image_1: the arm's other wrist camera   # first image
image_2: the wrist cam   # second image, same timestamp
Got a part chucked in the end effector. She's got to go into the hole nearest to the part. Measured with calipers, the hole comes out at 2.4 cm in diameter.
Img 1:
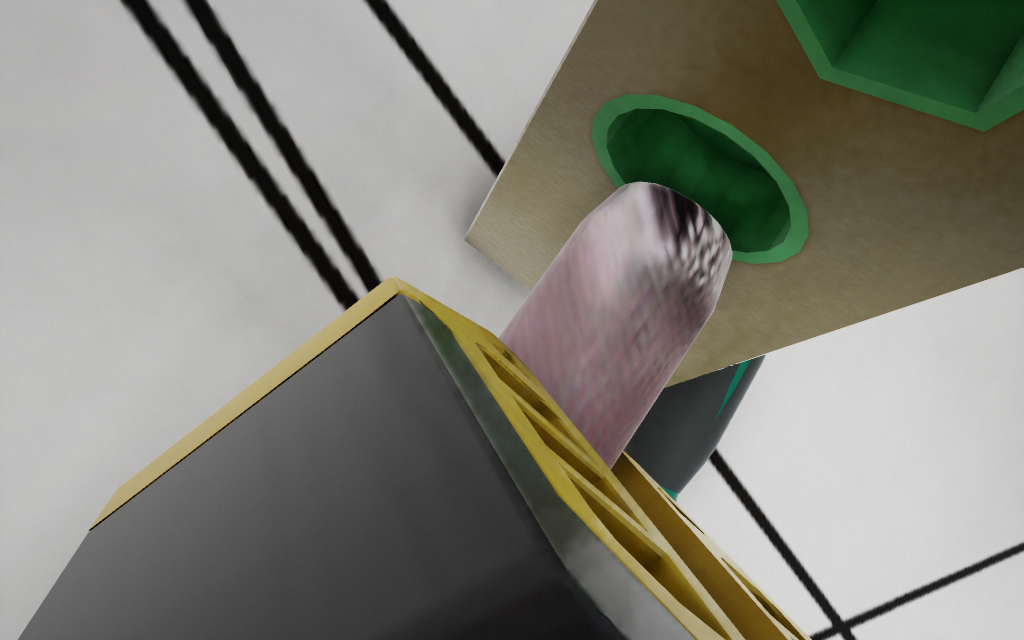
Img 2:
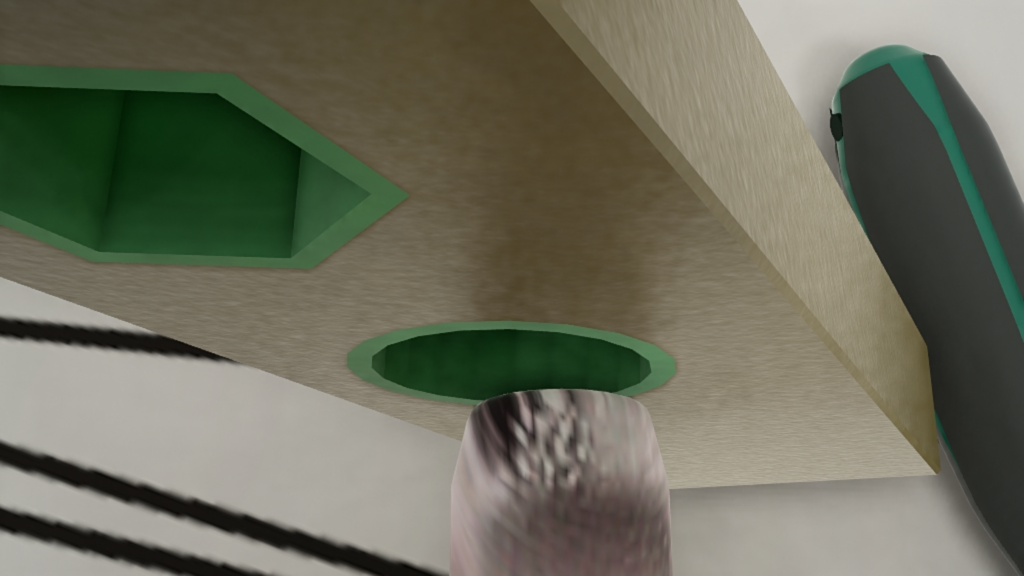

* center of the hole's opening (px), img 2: [511, 370]
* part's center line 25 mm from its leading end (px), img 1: [569, 379]
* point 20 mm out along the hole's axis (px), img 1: [602, 318]
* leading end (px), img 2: [558, 395]
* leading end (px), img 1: [680, 215]
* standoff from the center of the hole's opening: 1.0 mm
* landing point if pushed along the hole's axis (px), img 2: [558, 384]
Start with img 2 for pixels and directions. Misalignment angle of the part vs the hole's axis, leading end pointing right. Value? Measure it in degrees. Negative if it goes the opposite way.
-1.1
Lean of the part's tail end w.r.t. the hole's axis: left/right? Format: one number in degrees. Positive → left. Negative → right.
-1.1
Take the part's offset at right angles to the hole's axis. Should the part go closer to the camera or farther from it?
Closer
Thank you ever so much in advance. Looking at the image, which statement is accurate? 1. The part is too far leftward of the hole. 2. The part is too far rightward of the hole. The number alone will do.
2
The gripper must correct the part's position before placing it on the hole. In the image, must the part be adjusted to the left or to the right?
To the left
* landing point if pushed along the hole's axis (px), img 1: [685, 209]
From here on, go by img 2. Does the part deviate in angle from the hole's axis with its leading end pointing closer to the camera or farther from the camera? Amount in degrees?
closer, 1.2 degrees
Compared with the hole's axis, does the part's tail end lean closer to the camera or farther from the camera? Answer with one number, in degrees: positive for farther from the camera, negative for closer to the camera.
+1.2
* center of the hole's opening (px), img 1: [694, 184]
